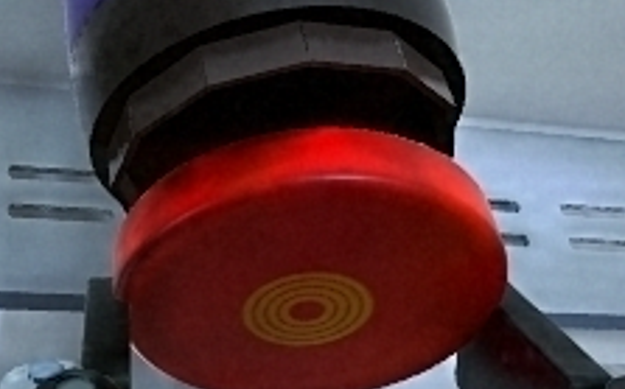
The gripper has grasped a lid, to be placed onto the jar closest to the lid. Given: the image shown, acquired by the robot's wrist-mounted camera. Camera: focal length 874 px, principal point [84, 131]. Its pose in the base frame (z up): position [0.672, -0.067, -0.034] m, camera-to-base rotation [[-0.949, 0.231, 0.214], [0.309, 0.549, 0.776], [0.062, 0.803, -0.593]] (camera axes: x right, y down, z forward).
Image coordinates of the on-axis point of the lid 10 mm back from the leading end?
[306, 305]

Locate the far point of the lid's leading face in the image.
[318, 353]

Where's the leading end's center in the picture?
[296, 257]

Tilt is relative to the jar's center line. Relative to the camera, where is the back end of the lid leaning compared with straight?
Toward the camera

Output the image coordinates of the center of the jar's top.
[282, 173]

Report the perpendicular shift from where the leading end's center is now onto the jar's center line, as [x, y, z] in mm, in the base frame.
[-1.0, -13.7, 0.0]

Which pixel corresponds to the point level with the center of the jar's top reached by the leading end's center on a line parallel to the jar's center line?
[286, 213]

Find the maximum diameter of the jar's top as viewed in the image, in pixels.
350

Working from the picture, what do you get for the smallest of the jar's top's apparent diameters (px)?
181

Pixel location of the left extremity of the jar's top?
[117, 208]

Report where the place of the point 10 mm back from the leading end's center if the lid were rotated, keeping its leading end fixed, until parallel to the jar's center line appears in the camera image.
[309, 310]

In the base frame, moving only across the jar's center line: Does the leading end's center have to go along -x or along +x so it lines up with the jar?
-x

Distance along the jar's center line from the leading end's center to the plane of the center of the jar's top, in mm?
8.8 mm

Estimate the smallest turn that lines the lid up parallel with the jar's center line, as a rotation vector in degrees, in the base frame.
[-10, -2, 0]

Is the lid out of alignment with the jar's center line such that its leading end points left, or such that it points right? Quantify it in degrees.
2° right

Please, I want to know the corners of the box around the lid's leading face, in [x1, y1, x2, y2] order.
[113, 125, 490, 355]

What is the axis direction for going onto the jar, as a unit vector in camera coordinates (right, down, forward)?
[-0.06, -0.80, 0.59]

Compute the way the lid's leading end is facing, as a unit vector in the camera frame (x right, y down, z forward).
[0.02, -0.70, 0.72]

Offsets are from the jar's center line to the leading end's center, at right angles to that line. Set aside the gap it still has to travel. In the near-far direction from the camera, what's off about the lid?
It's too far from the camera.

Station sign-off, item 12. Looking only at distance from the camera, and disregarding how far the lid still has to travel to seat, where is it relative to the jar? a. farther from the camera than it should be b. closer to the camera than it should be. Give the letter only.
a

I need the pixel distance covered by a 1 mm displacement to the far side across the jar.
3.2
